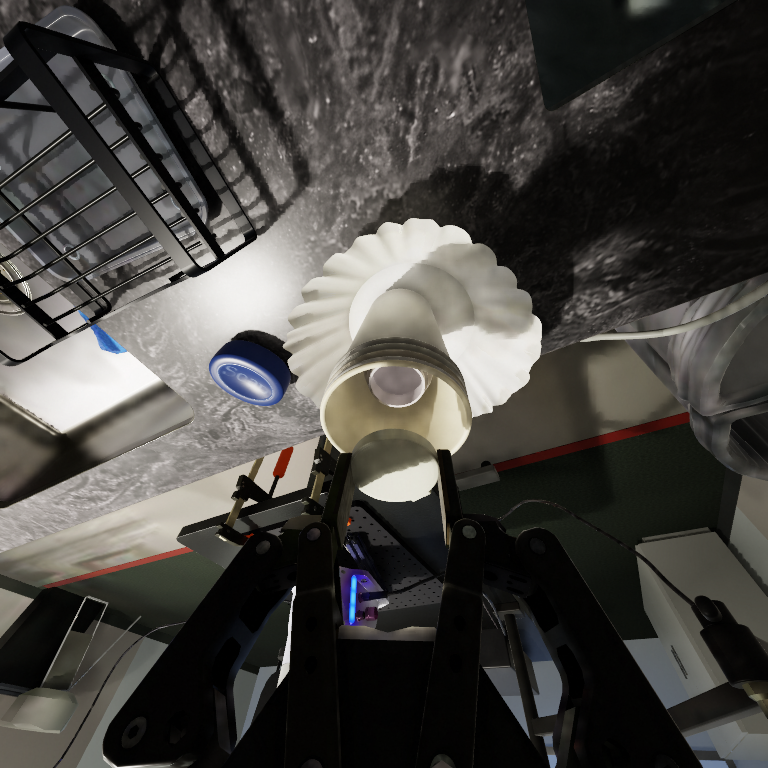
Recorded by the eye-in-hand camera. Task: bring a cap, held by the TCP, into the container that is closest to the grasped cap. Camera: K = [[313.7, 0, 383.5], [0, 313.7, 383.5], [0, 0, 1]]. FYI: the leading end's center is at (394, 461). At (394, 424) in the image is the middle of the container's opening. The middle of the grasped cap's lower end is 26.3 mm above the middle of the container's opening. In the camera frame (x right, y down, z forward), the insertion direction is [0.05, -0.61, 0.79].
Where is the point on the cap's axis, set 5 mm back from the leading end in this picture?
(394, 469)
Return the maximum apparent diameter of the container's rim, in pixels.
142 px
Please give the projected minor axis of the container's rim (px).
101 px
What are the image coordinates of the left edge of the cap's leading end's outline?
(351, 459)
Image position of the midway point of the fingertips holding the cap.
(394, 461)
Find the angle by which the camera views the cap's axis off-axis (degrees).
46°
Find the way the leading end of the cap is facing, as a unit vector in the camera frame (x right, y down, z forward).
[0.05, -0.53, 0.85]
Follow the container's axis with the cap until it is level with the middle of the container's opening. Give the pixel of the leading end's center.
(395, 424)
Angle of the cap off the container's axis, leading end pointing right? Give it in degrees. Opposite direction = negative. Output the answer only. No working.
0
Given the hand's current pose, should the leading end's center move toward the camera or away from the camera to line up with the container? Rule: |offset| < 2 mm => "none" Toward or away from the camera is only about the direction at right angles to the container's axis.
none
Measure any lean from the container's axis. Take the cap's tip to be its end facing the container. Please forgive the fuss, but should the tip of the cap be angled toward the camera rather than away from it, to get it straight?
Yes
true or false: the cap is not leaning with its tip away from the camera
false
